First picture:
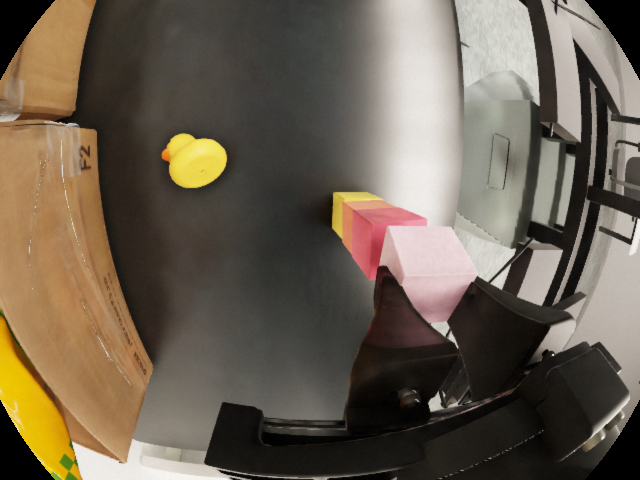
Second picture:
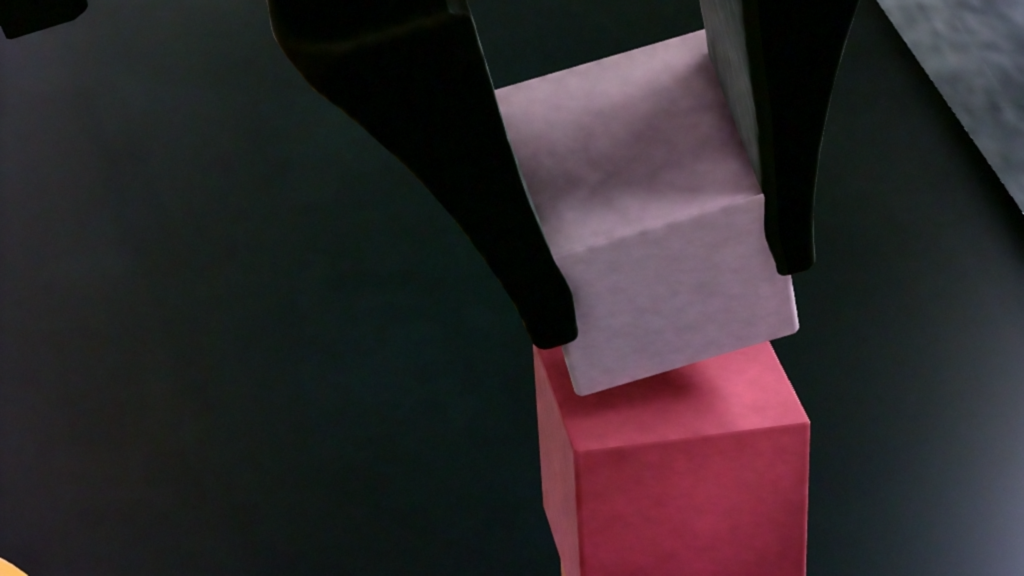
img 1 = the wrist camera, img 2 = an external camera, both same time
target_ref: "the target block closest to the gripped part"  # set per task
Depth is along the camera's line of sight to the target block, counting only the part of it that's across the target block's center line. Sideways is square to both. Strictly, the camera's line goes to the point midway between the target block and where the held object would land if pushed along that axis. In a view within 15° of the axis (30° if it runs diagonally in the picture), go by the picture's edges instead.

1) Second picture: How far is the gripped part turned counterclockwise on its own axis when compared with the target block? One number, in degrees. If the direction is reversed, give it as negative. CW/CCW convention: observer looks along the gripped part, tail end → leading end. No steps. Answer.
0
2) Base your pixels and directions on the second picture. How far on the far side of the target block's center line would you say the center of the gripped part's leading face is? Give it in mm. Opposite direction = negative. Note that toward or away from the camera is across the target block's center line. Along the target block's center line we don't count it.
4.2
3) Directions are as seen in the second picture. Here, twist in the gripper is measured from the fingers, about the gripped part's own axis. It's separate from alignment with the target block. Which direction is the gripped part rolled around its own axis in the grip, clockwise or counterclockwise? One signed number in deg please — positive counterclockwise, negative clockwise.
0
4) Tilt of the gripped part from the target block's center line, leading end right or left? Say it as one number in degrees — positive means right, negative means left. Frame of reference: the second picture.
8
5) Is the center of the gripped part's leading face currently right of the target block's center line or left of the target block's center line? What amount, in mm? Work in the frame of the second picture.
0.8 mm left
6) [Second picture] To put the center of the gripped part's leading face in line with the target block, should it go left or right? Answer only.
right
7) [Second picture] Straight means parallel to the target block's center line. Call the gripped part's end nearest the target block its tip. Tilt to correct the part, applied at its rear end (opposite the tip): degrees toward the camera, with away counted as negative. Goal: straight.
-20°
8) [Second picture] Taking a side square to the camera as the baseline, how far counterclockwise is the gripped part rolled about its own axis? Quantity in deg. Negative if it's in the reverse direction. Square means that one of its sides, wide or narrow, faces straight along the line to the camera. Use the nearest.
5
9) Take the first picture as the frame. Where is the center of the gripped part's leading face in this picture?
(412, 252)
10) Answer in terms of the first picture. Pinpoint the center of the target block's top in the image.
(399, 250)
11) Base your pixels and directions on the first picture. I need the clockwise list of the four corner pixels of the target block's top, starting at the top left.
(371, 222), (428, 218), (421, 272), (368, 281)
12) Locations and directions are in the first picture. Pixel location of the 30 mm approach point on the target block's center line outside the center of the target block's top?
(427, 272)
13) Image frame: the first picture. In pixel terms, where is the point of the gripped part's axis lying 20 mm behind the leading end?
(423, 280)
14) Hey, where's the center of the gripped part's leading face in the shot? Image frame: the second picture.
(659, 281)
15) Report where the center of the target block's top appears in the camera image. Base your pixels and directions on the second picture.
(666, 372)
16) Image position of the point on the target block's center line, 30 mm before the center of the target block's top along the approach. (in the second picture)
(664, 204)
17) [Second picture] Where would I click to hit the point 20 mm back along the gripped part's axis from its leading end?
(640, 197)
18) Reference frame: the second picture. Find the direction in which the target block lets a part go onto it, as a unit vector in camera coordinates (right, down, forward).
[0.04, 0.86, 0.51]
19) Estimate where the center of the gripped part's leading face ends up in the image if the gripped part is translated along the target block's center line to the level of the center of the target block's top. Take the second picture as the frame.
(660, 358)
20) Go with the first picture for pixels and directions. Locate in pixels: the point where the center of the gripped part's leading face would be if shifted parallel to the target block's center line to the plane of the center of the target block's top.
(400, 243)
